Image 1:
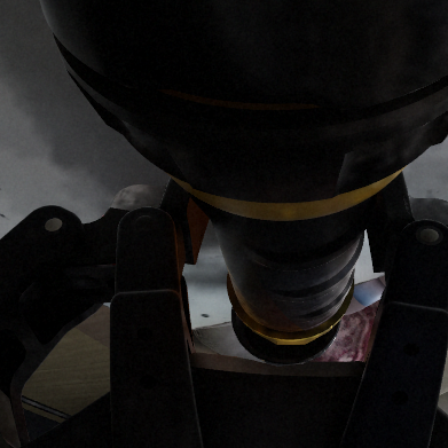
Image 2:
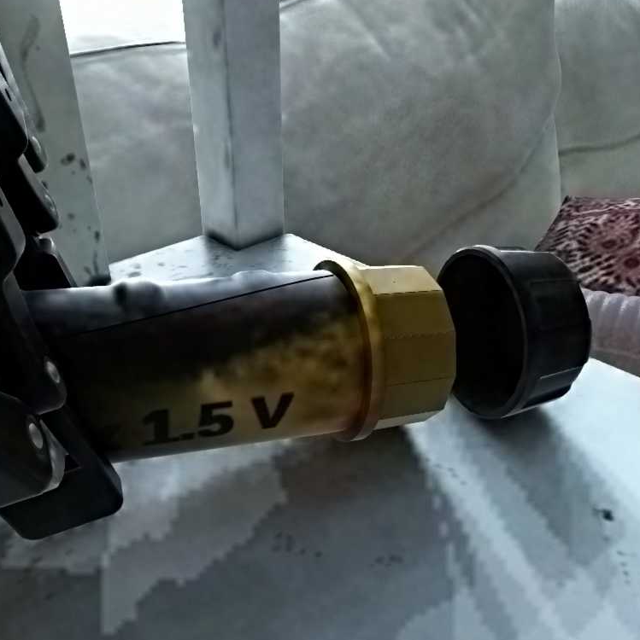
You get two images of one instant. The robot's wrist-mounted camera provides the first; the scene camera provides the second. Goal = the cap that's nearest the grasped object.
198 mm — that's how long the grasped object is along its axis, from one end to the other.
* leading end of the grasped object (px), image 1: (291, 297)
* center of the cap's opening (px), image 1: (286, 313)
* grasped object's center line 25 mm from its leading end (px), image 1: (290, 281)
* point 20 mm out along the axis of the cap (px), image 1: (285, 301)
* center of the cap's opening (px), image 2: (473, 333)
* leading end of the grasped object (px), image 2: (413, 342)
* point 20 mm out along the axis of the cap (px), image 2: (415, 342)
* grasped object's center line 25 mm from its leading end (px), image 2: (334, 351)
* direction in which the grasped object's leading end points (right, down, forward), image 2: [0.90, -0.10, 0.43]
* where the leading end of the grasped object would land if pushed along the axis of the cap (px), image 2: (467, 334)
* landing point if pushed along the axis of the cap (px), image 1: (291, 309)

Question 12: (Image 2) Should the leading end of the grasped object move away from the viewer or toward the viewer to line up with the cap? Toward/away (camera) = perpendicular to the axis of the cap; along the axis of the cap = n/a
toward

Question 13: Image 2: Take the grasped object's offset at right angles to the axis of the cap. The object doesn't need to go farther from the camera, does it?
No, it doesn't.

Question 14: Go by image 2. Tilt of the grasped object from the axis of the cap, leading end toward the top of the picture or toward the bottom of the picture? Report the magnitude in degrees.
2° down

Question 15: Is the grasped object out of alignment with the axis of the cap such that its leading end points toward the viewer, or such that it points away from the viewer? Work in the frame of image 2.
away
